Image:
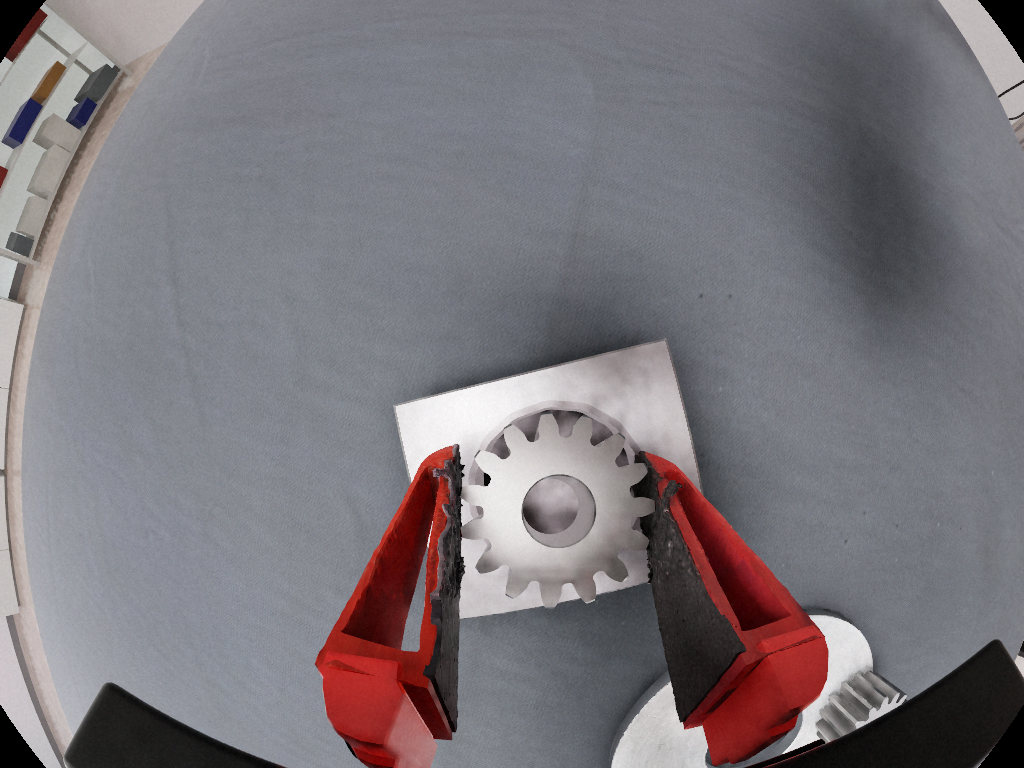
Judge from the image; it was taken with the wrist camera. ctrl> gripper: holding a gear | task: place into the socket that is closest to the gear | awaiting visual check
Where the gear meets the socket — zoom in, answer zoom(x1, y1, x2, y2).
zoom(430, 340, 750, 660)
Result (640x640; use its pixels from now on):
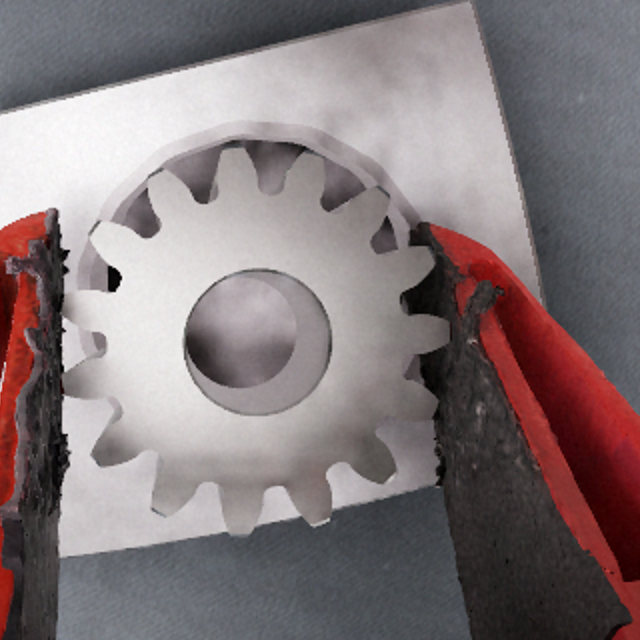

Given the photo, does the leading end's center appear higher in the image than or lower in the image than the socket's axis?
Lower

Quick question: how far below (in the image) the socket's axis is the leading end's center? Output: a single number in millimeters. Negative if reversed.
+3

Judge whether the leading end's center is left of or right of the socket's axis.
Left

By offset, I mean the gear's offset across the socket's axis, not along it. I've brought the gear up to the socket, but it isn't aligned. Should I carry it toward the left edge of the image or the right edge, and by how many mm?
The right edge, 2 mm

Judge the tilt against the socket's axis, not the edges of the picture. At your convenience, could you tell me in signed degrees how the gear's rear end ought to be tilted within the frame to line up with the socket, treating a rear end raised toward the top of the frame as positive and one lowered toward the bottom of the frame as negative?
-9°

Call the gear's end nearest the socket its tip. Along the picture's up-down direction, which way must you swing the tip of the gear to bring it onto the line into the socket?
Upward

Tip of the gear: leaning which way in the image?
Left

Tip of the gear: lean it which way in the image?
Right
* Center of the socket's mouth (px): x=257, y=303
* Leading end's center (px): x=240, y=332
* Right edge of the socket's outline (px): x=425, y=299
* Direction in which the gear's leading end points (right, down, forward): [0.02, 0.25, 0.97]
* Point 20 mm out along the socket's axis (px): x=260, y=329
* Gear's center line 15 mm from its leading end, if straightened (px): x=240, y=357
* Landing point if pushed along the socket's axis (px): x=240, y=327
